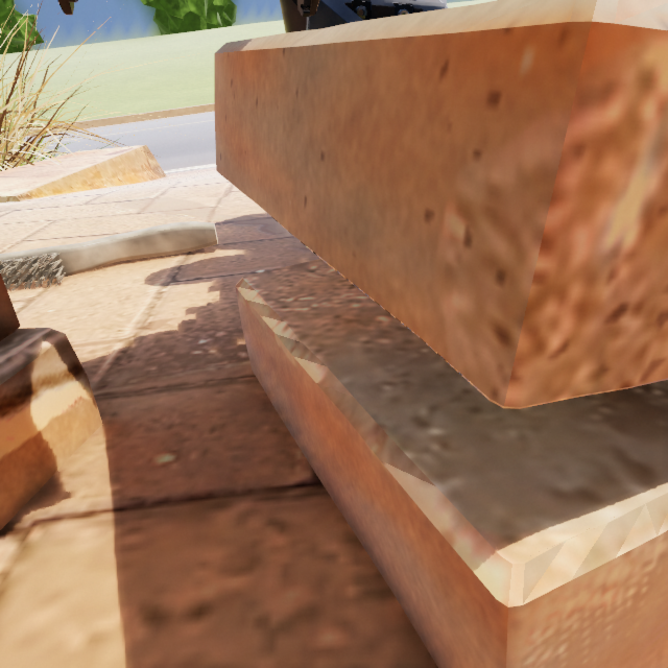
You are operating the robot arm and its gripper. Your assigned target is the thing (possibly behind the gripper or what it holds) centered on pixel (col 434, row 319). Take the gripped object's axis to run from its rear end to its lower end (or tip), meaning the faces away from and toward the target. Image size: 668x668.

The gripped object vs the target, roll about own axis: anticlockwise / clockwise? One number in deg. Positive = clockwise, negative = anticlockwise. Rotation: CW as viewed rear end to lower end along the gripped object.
1

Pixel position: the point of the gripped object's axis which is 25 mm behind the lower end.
(441, 140)

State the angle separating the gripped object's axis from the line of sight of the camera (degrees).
77

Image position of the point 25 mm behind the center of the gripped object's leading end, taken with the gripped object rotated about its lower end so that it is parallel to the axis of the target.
(427, 141)

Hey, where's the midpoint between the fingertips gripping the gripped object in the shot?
(404, 125)

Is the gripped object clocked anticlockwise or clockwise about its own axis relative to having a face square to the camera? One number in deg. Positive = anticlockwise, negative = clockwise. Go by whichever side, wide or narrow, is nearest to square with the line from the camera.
33

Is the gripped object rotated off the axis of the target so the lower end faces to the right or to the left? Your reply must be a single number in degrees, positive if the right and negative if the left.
-10

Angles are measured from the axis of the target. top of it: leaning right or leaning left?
right

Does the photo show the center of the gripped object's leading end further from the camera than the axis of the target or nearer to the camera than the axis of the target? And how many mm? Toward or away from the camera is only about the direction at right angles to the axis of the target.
0.8 mm nearer

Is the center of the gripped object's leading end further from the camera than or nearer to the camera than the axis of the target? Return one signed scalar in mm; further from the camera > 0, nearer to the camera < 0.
-0.8

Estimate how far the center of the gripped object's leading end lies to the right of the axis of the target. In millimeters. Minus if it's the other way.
-0.2

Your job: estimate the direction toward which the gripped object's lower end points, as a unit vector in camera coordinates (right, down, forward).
[-0.06, 0.91, 0.42]

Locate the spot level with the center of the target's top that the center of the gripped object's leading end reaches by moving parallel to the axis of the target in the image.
(433, 320)

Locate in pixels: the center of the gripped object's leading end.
(430, 224)
